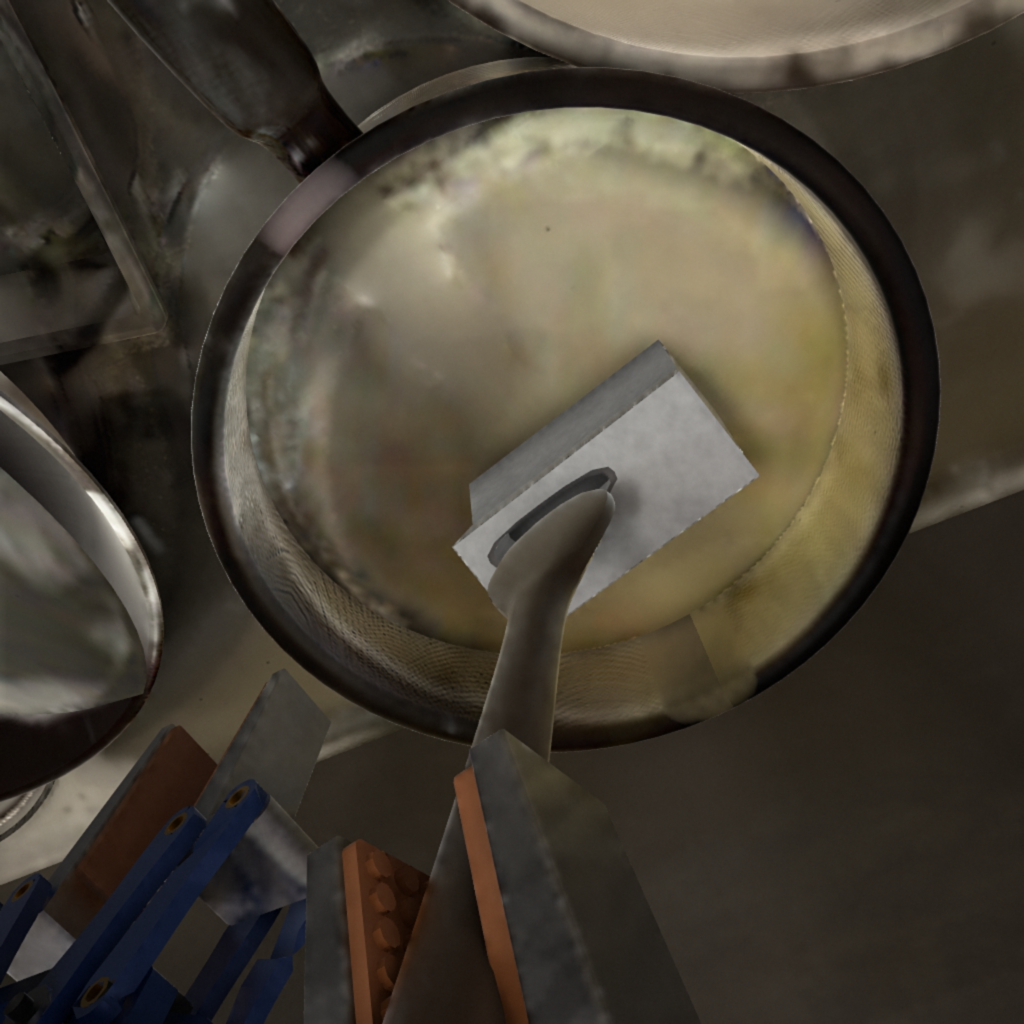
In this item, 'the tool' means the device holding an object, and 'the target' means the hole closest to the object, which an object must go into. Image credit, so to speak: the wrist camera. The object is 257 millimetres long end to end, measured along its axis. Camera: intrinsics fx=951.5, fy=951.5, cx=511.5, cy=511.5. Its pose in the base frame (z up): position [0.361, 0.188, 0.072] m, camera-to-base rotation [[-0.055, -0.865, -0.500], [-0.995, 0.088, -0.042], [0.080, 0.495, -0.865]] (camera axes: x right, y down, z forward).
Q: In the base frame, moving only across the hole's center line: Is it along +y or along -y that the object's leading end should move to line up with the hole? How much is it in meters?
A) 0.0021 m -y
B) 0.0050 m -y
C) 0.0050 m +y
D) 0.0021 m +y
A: D
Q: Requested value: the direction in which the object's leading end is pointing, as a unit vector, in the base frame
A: [-0.28, -0.16, -0.95]
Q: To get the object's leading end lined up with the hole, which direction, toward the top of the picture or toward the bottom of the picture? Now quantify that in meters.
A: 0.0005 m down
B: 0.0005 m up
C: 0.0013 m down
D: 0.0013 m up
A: C
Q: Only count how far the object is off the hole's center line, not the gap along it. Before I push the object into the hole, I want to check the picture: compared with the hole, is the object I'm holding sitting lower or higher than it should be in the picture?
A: higher
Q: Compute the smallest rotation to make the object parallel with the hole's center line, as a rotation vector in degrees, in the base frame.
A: [-2, 3, 0]
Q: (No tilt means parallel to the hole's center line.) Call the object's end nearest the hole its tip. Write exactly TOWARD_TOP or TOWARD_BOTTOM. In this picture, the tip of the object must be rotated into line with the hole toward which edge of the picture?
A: TOWARD_BOTTOM
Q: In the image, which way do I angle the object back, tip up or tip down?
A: Tip down
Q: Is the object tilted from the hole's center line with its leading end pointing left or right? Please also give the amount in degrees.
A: Left, 2 deg
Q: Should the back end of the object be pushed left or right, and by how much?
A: Left, 2°
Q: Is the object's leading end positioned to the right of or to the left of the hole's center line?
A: Right
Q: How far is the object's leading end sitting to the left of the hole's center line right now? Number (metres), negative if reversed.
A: -0.0020
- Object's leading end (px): (556, 516)
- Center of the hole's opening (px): (551, 518)
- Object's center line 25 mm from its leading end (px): (551, 540)
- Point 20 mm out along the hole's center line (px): (543, 532)
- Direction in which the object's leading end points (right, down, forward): [0.10, -0.24, 0.97]
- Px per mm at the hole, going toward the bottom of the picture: 3.5
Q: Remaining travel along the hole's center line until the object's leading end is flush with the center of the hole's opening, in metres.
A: Can't tell exactly from nearly end-on: probably 0.0000 to 0.0150 m. A look from the side would settle it.
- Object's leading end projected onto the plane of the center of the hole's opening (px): (558, 513)
